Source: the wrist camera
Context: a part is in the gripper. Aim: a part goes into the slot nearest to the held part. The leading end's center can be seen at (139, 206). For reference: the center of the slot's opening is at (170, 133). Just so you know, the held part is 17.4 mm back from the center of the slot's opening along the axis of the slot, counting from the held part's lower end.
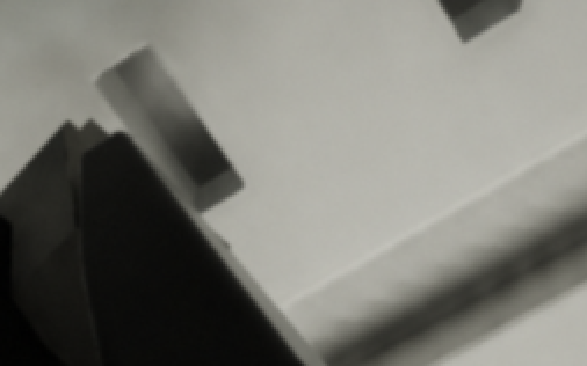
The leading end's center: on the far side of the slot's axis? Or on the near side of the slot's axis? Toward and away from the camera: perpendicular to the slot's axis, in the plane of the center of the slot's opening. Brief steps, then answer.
Leading end at (139, 206), slot at (170, 133)
Gap along the axis ≈ 17.4 mm
Pushed straight in, it lands at (159, 153)
Its miss has a component of 22.3 px to the far side
Scale that way ≈ 8.51 px/mm
Offset = 22.3 / 8.51 = 2.6 mm
Answer: Far side
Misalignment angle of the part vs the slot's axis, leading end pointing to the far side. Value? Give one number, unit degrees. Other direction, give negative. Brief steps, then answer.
Leading end at (139, 206)
20 mm back along its center line: (101, 281)
If it were straight, that would be at (108, 291)
The difference has a component of 6.8 px to the near side
At about 11.32 px/mm, that's 6.8 / 11.32 = 0.6 mm
Its tail end leans asin(0.6 / 20) = 2° that way, so its leading end points to the far side
Answer: 2
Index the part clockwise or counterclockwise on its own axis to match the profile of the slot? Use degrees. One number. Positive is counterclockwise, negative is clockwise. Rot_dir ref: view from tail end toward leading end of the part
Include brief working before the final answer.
Across its leading end, its midline runs from (68, 141) to (208, 268)
Matched to the slot, that would run from (84, 128) to (192, 281)
So it's rolled about 13° counterclockwise
Answer: -13
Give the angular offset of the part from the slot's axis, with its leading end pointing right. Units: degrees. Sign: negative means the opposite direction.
2
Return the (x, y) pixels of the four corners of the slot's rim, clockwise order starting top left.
(91, 79), (147, 42), (246, 186), (191, 219)
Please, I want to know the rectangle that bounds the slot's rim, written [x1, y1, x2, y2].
[91, 42, 246, 219]
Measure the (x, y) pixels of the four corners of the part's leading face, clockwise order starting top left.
(90, 117), (231, 246), (186, 290), (47, 165)
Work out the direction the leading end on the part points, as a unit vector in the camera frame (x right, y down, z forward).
[0.09, -0.33, 0.94]
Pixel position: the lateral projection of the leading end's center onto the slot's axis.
(152, 183)
